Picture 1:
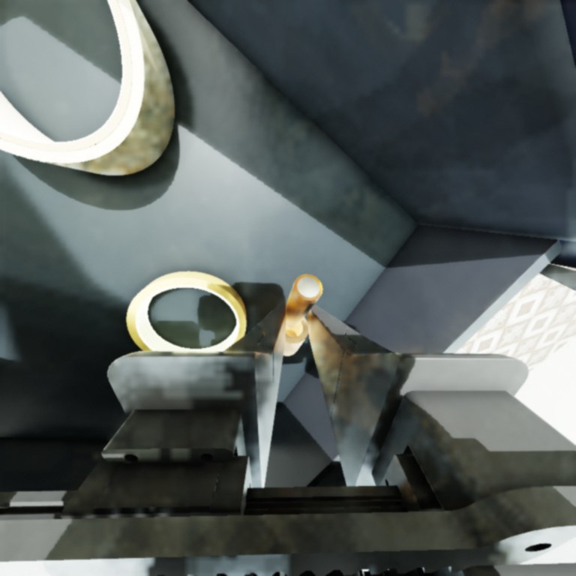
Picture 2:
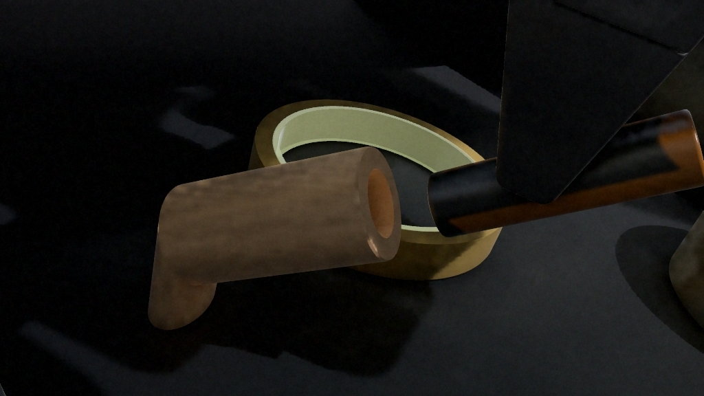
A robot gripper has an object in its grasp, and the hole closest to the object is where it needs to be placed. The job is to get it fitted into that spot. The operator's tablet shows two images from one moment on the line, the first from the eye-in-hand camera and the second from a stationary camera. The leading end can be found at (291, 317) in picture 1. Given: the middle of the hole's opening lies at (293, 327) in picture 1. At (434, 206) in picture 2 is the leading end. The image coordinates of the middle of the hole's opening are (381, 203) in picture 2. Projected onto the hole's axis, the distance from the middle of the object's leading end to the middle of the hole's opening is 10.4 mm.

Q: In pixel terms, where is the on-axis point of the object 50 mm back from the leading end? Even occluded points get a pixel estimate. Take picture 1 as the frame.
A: (308, 287)

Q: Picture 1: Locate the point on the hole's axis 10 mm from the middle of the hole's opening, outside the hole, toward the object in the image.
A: (295, 322)

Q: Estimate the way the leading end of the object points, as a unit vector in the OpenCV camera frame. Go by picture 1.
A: [-0.14, 0.44, 0.89]

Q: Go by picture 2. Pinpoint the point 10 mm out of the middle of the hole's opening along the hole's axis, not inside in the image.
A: (426, 195)

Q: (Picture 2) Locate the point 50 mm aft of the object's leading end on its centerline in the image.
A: (695, 147)

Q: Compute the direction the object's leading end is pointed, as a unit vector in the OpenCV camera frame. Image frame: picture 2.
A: [-0.87, 0.22, 0.43]

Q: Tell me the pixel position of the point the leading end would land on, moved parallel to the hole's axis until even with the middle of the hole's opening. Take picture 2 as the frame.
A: (388, 213)

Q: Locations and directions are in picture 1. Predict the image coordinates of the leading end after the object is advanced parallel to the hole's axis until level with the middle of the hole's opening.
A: (289, 322)

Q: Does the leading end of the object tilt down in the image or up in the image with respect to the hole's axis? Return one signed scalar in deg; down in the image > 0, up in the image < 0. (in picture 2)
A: 4

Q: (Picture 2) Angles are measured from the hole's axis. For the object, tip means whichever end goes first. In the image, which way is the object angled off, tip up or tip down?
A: Tip down

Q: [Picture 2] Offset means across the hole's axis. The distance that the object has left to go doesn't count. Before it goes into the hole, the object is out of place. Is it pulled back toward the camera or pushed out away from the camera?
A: Pushed out

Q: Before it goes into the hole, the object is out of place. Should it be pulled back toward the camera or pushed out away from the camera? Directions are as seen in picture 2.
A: Pulled back

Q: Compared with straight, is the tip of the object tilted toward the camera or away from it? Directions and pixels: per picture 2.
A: The tip is tilted 4° away from the camera.

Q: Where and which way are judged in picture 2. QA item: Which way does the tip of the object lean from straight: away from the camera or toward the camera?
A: The tip leans 4° away from the camera.

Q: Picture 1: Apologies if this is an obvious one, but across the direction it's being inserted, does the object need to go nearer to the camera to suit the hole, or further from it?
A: nearer

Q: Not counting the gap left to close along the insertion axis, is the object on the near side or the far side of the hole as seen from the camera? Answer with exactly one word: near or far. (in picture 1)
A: far
